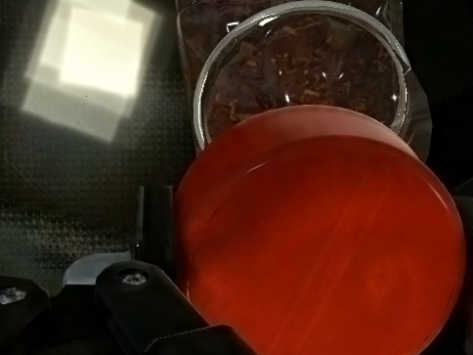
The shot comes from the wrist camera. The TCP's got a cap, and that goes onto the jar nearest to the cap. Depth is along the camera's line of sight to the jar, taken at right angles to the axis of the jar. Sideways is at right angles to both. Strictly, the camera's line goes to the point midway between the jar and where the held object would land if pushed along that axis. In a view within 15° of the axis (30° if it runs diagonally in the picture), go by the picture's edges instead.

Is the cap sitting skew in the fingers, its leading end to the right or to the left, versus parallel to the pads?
Left
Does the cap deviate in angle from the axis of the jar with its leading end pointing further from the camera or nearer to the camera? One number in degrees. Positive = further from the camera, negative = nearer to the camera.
+5
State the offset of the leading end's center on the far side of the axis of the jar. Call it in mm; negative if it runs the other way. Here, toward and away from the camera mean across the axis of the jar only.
+10
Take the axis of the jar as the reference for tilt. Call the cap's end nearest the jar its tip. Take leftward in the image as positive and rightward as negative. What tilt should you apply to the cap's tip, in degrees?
-5°
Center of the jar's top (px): [318, 145]
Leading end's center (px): [299, 230]
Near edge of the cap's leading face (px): [256, 111]
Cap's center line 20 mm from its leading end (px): [321, 275]
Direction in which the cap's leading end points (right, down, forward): [-0.05, -0.35, 0.93]
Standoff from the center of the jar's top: 16 mm
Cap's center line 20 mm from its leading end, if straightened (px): [316, 285]
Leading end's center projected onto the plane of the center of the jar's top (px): [289, 194]
